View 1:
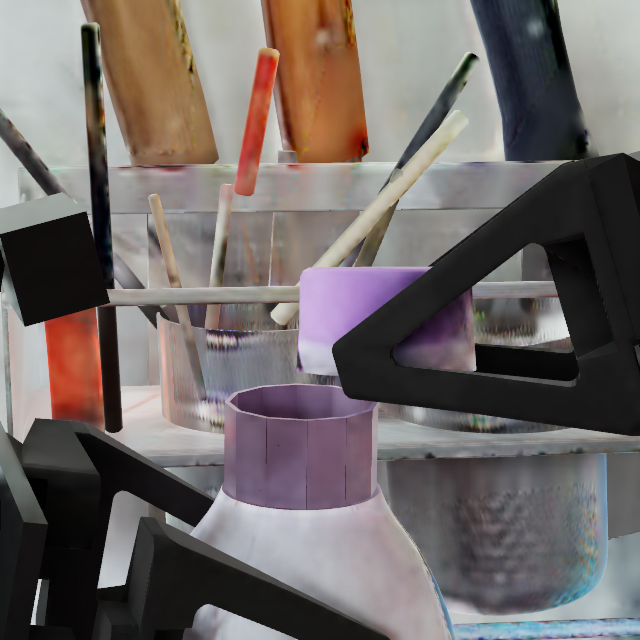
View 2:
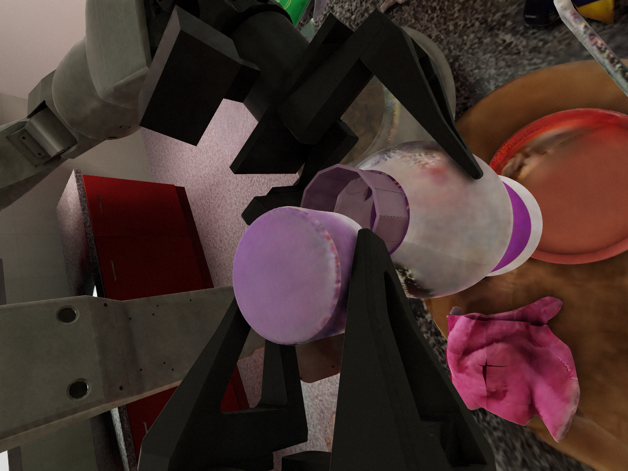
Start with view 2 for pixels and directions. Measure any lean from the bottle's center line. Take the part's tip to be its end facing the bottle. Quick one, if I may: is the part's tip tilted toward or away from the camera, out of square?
Away
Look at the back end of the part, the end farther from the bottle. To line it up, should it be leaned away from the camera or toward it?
Away
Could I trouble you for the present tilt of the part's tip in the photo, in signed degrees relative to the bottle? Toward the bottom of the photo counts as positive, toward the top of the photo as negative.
+3.7°
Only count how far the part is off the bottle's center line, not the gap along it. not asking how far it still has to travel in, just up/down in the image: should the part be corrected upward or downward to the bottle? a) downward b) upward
b
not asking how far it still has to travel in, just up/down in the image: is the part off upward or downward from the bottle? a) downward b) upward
a
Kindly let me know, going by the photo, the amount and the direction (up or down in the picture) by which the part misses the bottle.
Down, 24.0 mm
